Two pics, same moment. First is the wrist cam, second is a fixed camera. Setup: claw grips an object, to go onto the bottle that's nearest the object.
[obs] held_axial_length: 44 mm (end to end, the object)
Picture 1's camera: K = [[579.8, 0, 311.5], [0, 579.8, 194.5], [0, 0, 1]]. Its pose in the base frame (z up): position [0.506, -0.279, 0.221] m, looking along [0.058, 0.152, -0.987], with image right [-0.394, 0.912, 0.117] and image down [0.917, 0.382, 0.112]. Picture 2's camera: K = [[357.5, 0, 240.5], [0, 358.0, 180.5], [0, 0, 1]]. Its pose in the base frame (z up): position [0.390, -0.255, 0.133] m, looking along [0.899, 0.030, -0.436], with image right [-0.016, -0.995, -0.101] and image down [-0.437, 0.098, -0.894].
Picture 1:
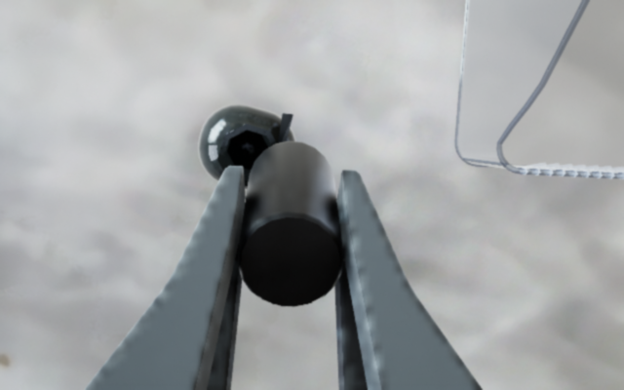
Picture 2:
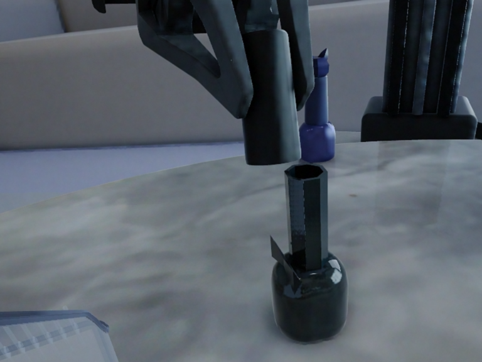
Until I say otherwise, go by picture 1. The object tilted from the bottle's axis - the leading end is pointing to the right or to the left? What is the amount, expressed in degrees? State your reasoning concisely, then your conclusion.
Leading end at (291,181)
30 mm back along its center line: (291,230)
If it were straight, that would be at (304,195)
The difference has a component of 13.0 px to the left
At about 5.13 px/mm, that's 13.0 / 5.13 = 2.5 mm
Its back end leans asin(2.5 / 30) = 5° that way, so its leading end points to the right
Answer: 5° right
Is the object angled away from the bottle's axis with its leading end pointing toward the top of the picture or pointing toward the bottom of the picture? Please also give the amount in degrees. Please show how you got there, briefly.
Leading end at (291,181)
30 mm back along its center line: (291,230)
If it were straight, that would be at (304,195)
The difference has a component of 35.9 px toward the bottom of the picture
At about 5.1 px/mm, that's 35.9 / 5.1 = 7.0 mm
Its back end leans asin(7.0 / 30) = 13° that way, so its leading end points toward the top of the picture
Answer: 13° up
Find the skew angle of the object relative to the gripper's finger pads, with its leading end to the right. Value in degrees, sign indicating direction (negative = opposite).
0
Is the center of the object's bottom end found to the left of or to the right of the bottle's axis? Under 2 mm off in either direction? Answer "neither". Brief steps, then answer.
Leading end at (291,181), bottle at (249,156)
Gap along the axis ≈ 5.1 mm
Pushed straight on, it lands at (289,179)
Its miss has a component of 40.0 px to the right
Scale that way ≈ 3.99 px/mm
Offset = 40.0 / 3.99 = 10.0 mm
Answer: right
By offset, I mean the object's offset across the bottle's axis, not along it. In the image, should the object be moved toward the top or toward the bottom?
Top
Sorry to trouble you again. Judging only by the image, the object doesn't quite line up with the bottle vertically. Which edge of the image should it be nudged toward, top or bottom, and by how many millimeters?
Top, 6.0 mm
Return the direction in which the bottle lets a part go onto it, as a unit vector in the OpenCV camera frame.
[-0.12, -0.11, 0.99]
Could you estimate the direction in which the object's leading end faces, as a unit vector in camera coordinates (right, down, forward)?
[-0.03, -0.34, 0.94]
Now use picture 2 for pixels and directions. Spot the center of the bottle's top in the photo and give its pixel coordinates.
(305,171)
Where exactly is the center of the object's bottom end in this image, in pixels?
(273,160)
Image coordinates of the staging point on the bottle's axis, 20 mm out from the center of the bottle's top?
(304,119)
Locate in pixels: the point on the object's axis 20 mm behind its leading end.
(267,105)
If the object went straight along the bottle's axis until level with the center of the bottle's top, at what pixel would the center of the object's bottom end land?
(274,172)
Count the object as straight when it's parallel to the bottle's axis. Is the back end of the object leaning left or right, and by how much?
Left, 3°
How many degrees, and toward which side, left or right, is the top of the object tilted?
3 degrees, left
